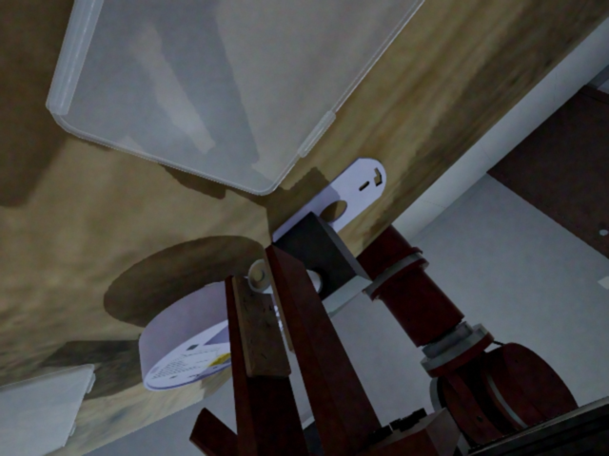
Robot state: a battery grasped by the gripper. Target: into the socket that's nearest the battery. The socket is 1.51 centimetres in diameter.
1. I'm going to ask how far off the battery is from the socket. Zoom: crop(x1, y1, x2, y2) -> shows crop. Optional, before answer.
crop(260, 240, 360, 340)
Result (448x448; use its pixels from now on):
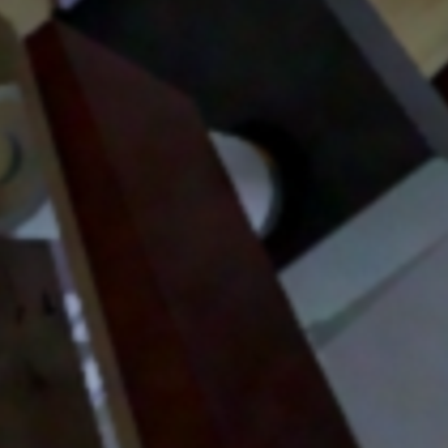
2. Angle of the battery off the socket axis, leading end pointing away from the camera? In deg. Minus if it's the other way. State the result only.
-1
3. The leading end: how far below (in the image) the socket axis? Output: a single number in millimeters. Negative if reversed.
2.8
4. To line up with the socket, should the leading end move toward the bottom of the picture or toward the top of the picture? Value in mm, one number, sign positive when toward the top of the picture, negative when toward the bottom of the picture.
2.8
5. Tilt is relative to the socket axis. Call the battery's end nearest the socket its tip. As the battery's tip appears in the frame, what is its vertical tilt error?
Tip tilted up
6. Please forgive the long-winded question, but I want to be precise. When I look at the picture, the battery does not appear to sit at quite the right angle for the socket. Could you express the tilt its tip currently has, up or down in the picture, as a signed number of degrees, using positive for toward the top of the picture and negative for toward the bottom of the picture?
+2°
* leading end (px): (235, 193)
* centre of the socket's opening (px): (255, 175)
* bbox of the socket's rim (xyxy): [205, 119, 307, 233]
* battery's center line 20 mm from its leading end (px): (156, 181)
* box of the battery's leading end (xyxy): [188, 139, 284, 249]
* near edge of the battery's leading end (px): (283, 205)
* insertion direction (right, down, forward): [0.46, 0.28, 0.84]
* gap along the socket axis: 4.5 mm
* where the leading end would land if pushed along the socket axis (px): (249, 196)
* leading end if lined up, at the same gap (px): (240, 172)
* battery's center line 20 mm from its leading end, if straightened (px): (160, 177)
